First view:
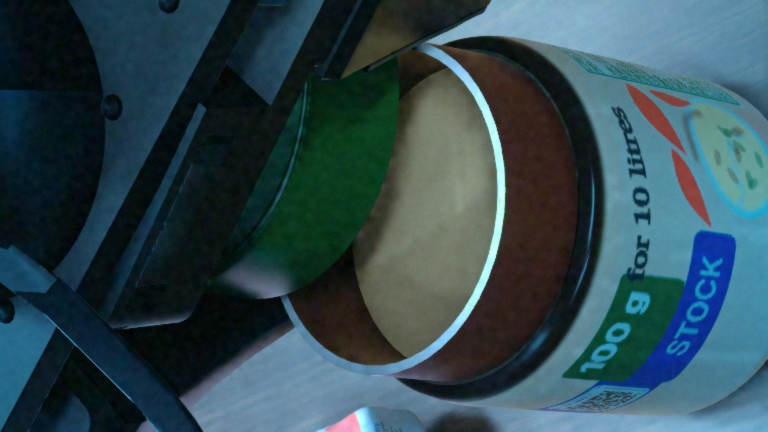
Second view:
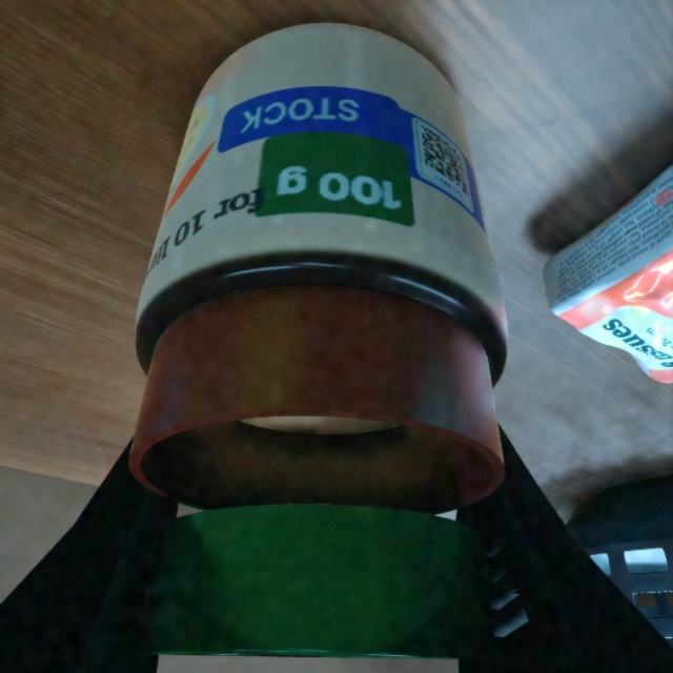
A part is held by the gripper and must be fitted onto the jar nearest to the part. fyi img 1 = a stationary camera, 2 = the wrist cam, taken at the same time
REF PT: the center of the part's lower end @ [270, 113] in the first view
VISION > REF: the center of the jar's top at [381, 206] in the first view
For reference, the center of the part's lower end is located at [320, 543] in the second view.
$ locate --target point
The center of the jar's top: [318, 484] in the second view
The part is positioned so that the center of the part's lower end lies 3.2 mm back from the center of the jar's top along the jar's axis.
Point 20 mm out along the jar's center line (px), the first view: [297, 194]
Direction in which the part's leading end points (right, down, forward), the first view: [0.72, 0.10, 0.69]
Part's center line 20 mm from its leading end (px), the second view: [317, 653]
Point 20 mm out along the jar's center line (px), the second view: [313, 623]
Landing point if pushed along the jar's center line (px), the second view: [321, 527]
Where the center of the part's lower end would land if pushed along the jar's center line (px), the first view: [283, 115]

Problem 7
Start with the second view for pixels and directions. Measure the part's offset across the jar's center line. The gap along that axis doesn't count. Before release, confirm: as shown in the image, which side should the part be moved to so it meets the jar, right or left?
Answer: Left

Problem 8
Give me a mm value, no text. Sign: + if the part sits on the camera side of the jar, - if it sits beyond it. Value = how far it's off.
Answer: -32

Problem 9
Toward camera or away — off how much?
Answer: 32 mm away from the camera.

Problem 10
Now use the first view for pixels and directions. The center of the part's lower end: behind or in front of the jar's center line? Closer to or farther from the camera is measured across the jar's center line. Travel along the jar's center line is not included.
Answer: Behind

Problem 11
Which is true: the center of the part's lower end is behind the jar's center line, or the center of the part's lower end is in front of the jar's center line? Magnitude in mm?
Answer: Behind, 29 mm
